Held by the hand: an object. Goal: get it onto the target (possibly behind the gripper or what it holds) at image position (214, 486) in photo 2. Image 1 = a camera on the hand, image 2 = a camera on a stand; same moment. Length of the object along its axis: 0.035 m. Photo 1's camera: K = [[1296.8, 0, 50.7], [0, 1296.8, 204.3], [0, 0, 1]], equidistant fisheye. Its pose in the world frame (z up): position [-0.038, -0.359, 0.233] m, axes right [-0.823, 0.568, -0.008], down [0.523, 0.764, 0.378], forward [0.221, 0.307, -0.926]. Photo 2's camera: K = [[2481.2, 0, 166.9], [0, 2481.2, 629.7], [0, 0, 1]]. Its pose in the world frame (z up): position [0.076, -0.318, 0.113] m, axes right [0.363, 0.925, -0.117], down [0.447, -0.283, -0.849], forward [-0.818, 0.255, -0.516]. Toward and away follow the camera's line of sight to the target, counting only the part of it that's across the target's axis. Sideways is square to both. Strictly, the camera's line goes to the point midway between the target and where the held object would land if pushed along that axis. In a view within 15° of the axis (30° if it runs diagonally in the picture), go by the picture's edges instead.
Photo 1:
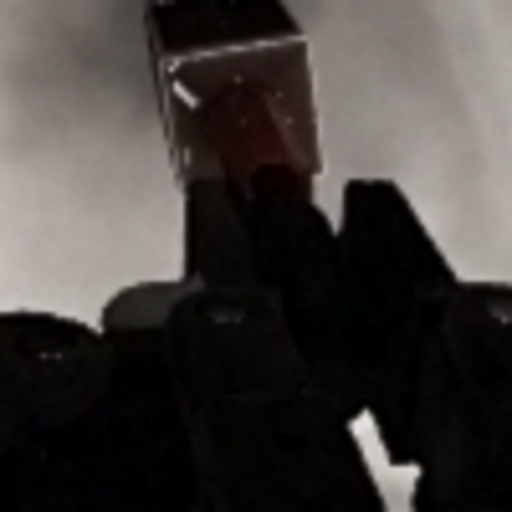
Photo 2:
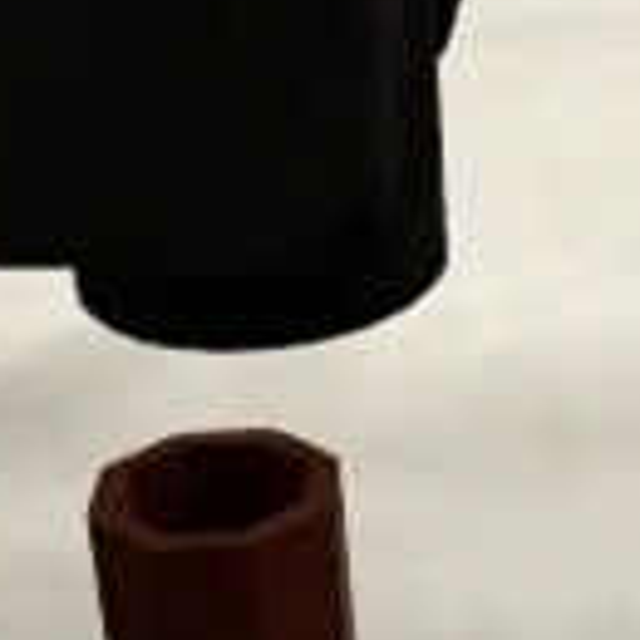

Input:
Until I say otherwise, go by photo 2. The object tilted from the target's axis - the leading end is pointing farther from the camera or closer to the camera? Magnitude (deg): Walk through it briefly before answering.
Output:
If it were straight, the object would be seen about 67° from end-on
It's seen about 66° from end-on
Its tail end leans 67 - 66 = 1° closer to the camera, so its leading end points farther from the camera
Answer: farther, 1 deg
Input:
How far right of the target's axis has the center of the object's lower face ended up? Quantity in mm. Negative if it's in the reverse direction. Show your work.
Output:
Leading end at [261, 273], target at [214, 486]
Gap along the axis ≈ 11.6 mm
Pushed straight on, it lands at [285, 499]
Its miss has a component of 68.7 px right
Scale that way ≈ 20.84 px/mm
Offset = 68.7 / 20.84 = 3.3 mm
Answer: 3.3
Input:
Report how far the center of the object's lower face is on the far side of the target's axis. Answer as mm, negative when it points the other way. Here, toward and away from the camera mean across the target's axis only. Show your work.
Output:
Photo 2: leading end at [261, 273], target at [214, 486]
Photo 1: leading end at [276, 248], target at [274, 192]
Let g be the gap along the axis, d the offset away from photo 2's camera, and s the offset to the right in photo 2
s ≈ 3.3 mm
In photo 2 it looks 9.3 mm out along the axis: 0.88 g + 0.47 d - 0.01 s = 9.3
In photo 1 it looks -2.7 mm across the axis (right is positive): 0.99 d - 0.17 s = -2.7
Solving: g = 11.8 mm, d = -2.2 mm
Answer: -2.2
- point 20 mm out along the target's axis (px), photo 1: [297, 248]
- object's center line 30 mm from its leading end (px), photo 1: [312, 354]
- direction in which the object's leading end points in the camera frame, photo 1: [0.01, -0.39, 0.92]
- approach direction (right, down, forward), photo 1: [0.01, -0.38, 0.93]
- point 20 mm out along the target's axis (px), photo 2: [165, 89]
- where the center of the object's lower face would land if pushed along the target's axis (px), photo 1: [264, 216]
